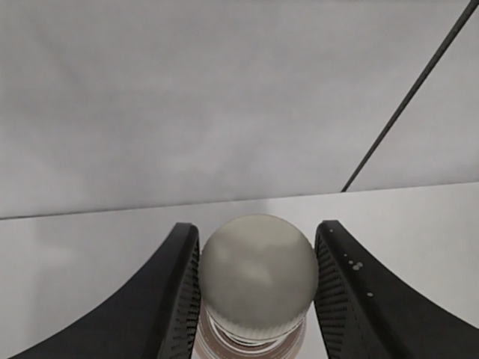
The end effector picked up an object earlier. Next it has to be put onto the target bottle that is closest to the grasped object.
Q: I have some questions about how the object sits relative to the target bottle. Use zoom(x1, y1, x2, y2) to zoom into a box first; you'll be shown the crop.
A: zoom(160, 119, 400, 359)
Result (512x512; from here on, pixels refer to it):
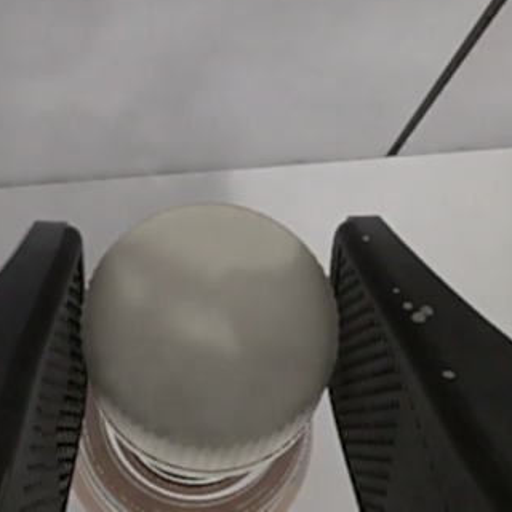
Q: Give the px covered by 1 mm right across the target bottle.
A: 7.4
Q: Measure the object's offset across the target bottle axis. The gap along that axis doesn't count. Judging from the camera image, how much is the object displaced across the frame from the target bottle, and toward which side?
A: 1.3 mm toward the right
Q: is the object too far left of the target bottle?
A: no
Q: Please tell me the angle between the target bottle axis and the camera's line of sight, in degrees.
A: 4
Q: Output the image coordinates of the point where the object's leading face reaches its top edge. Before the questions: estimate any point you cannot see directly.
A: (204, 245)
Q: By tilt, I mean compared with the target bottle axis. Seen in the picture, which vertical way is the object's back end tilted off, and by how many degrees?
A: Up, 11°
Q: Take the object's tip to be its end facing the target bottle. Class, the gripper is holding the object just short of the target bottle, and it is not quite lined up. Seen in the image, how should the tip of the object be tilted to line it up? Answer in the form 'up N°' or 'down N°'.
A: up 11°
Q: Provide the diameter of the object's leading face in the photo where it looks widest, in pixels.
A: 238
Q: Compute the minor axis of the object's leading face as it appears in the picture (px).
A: 231
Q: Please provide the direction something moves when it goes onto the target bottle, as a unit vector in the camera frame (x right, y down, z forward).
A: [0.00, 0.34, 0.94]
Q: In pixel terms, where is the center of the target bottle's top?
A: (196, 399)
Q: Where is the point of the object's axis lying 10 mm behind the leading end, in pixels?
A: (208, 329)
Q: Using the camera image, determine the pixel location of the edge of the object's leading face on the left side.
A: (87, 354)
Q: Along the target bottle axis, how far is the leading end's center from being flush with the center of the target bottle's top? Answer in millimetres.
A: Can't tell exactly from nearly end-on: about 0 to 11 mm. A look from the side would help.
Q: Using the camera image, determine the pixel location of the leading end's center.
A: (206, 354)
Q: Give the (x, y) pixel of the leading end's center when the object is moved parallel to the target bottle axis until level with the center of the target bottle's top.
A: (205, 357)
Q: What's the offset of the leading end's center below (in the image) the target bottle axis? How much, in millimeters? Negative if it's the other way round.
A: -5.6
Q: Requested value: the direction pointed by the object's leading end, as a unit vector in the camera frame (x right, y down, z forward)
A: [0.00, 0.52, 0.86]
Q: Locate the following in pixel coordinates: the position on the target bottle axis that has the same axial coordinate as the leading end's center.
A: (197, 397)
